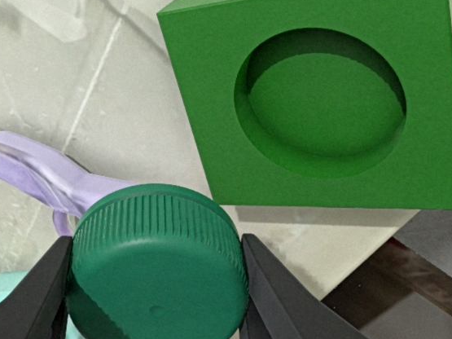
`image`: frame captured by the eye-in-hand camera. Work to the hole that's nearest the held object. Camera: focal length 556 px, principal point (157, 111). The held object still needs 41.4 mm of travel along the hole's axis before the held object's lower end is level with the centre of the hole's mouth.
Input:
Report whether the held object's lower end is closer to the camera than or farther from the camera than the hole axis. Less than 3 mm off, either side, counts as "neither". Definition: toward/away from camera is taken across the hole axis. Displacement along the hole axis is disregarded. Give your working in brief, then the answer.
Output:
Leading end at (156, 252), hole at (314, 107)
Gap along the axis ≈ 41.4 mm
Pushed straight in, it lands at (213, 165)
Its miss has a component of 99.4 px farther from the camera
Scale that way ≈ 2.82 px/mm
Offset = 99.4 / 2.82 = 35.2 mm
Answer: Farther
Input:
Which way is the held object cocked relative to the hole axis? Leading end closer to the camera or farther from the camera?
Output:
Farther
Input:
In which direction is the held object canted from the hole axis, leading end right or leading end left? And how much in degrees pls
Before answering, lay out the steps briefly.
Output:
Leading end at (156, 252)
10 mm back along its center line: (155, 281)
If it were straight, that would be at (138, 279)
The difference has a component of 16.2 px right
At about 4.2 px/mm, that's 16.2 / 4.2 = 3.9 mm
Its tail end leans asin(3.9 / 10) = 23° that way, so its leading end points left
Answer: Left, 23°
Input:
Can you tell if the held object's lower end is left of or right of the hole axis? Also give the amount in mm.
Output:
Left, 16.8 mm
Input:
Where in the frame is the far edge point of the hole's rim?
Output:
(278, 165)
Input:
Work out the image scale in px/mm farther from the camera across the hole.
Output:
3.3
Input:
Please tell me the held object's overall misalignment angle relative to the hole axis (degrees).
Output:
25°
